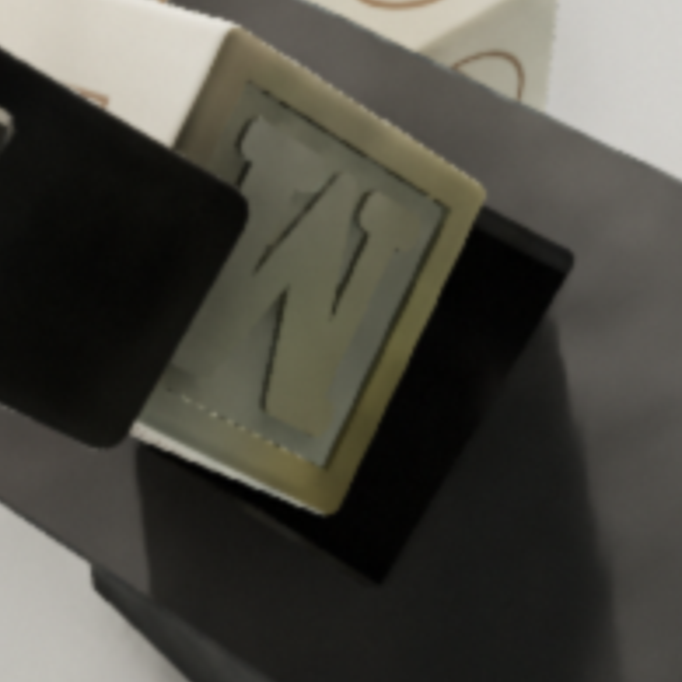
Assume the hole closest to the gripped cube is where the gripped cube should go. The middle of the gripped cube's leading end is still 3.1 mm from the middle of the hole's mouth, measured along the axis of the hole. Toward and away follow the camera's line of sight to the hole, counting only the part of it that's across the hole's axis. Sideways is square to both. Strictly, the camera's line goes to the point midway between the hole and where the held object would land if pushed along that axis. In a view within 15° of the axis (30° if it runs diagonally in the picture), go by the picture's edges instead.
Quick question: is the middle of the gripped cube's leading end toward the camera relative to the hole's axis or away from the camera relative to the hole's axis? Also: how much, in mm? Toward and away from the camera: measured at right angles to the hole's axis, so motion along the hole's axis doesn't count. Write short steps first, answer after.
Leading end at (298, 313), hole at (348, 349)
Gap along the axis ≈ 3.1 mm
Pushed straight in, it lands at (320, 327)
Its miss has a component of 35.4 px away from the camera
Scale that way ≈ 8.69 px/mm
Offset = 35.4 / 8.69 = 4.1 mm
=> Away, 4.1 mm
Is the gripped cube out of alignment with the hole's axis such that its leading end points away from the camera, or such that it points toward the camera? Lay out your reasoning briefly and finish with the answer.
If it were straight, the gripped cube would be seen about 45° from end-on
It's seen about 50° from end-on
Its back end leans 50 - 45 = 5° away from the camera, so its leading end points toward the camera
=> Toward
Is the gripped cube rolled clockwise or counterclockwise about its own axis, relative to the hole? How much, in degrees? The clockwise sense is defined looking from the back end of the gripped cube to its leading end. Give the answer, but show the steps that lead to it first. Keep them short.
Across its leading end, its midline runs from (222, 474) to (375, 153)
Matched to the hole, that would run from (210, 468) to (387, 158)
So it's rolled about 6° counterclockwise
=> Counterclockwise, 6°
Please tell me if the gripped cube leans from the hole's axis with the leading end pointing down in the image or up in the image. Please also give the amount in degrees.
Up, 2°
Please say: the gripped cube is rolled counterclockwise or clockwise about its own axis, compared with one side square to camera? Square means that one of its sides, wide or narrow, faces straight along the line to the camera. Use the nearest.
Counterclockwise
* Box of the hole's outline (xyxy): [130, 123, 580, 593]
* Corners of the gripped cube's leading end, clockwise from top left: (262, 119), (495, 190), (338, 522), (114, 428)
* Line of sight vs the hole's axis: 44°
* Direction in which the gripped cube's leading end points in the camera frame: [0.53, 0.31, 0.79]
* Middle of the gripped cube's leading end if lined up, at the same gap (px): (326, 335)
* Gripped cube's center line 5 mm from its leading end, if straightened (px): (261, 289)
